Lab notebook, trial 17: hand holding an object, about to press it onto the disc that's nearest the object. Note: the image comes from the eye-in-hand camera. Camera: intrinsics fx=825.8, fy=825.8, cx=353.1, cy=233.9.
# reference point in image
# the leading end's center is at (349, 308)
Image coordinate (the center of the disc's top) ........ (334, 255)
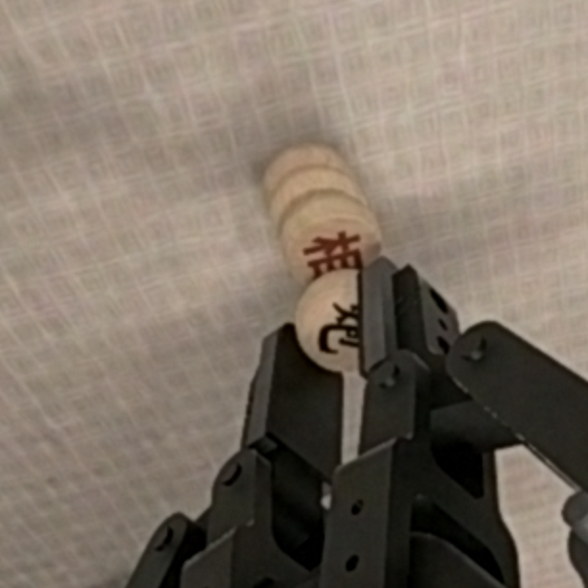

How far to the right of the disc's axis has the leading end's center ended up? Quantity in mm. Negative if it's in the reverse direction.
+0.5

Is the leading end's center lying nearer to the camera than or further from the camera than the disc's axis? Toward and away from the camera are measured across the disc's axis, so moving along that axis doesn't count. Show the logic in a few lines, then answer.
Leading end at (349, 308), disc at (334, 255)
Gap along the axis ≈ 6.7 mm
Pushed straight on, it lands at (345, 290)
Its miss has a component of 36.3 px further from the camera
Scale that way ≈ 3.08 px/mm
Offset = 36.3 / 3.08 = 11.8 mm
So: further

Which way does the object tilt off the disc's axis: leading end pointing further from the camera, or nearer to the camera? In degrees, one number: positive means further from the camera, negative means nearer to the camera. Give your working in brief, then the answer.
Leading end at (349, 308)
10 mm back along its center line: (346, 332)
If it were straight, that would be at (357, 337)
The difference has a component of 6.4 px nearer to the camera
At about 3.03 px/mm, that's 6.4 / 3.03 = 2.1 mm
Its tail end leans asin(2.1 / 10) = 12° that way, so its leading end points further from the camera
So: +12

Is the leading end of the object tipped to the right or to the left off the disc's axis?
right
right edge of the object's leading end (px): (397, 302)
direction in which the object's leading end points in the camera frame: [0.07, -0.47, 0.88]
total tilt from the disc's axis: 17 degrees
